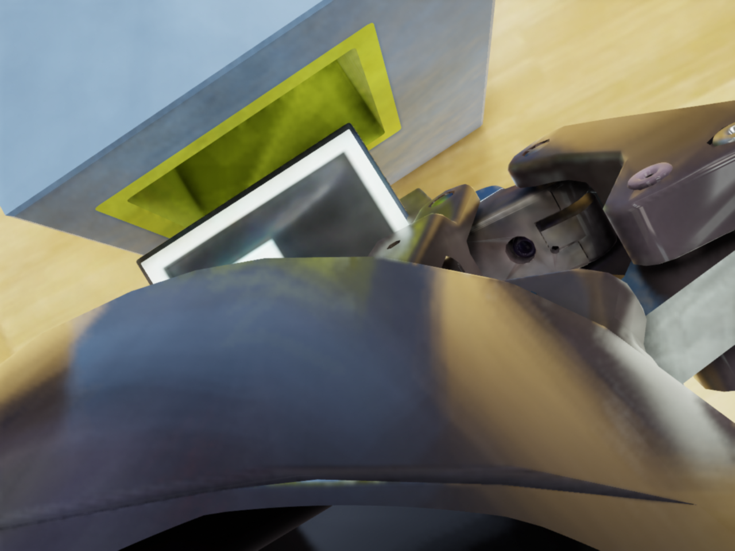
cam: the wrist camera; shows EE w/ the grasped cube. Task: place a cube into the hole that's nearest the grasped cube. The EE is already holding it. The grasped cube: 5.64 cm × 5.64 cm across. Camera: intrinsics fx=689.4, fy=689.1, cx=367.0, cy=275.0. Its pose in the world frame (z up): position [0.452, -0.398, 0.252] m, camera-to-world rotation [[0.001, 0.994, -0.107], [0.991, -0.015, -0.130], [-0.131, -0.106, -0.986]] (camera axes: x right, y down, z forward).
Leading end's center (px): (268, 202)
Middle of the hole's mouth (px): (275, 161)
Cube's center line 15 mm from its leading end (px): (299, 251)
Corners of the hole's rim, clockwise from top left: (125, 200), (355, 46), (385, 133), (219, 242)
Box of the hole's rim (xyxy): [125, 46, 385, 242]
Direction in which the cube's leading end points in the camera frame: [-0.53, -0.85, 0.02]
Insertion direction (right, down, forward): [-0.53, -0.83, 0.16]
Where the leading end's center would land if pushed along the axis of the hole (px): (254, 180)
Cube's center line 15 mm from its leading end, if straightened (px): (298, 250)
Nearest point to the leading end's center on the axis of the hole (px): (289, 183)
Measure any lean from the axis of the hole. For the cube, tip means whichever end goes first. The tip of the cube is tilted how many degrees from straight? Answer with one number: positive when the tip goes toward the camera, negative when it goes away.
+8°
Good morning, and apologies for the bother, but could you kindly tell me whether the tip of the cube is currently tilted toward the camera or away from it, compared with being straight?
Toward
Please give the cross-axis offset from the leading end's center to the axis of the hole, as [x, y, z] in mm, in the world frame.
[-4.0, 6.3, 3.2]
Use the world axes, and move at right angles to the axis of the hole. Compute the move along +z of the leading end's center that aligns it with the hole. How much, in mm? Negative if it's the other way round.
3.2
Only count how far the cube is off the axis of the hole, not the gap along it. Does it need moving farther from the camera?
No.
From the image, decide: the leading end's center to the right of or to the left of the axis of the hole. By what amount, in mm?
Left, 7.1 mm
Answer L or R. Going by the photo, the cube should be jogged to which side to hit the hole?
R
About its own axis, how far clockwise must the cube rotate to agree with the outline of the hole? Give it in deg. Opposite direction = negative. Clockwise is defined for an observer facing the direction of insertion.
1
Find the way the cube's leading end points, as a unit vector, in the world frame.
[-0.85, -0.52, 0.14]
